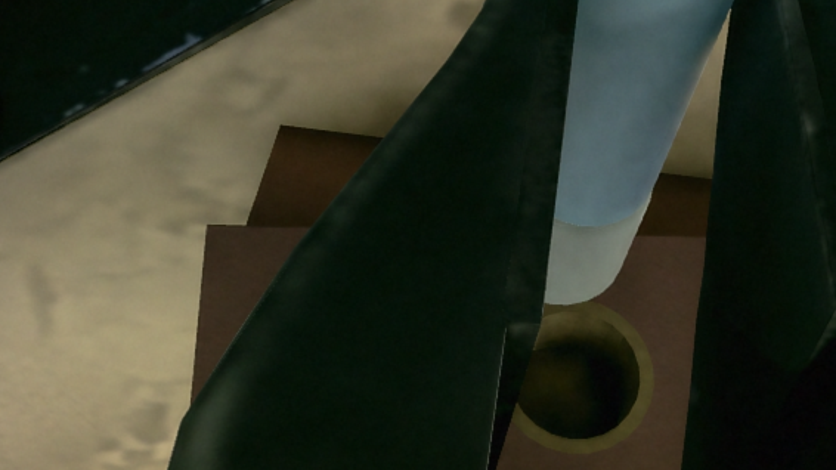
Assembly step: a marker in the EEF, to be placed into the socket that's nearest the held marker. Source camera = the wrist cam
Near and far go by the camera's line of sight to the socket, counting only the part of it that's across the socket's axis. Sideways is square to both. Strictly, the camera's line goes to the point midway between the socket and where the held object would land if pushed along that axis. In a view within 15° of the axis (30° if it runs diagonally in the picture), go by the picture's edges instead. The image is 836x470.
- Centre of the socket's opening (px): (574, 373)
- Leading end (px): (556, 250)
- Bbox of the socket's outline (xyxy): [509, 311, 640, 439]
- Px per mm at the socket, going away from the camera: 5.4
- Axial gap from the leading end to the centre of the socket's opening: 33.0 mm
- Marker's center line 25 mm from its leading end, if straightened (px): (582, 179)
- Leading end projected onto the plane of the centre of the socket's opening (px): (530, 321)

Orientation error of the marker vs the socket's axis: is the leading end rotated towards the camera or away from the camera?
Towards

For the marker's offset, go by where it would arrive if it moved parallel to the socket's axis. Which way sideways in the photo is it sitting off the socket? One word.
left

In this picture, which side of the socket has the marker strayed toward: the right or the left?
It has strayed toward the left.

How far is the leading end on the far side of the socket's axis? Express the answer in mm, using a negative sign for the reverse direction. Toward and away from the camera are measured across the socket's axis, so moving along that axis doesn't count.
+5.5

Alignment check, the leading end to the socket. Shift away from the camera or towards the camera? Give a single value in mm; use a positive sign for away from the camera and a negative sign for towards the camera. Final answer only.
-5.5
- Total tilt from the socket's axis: 5 degrees
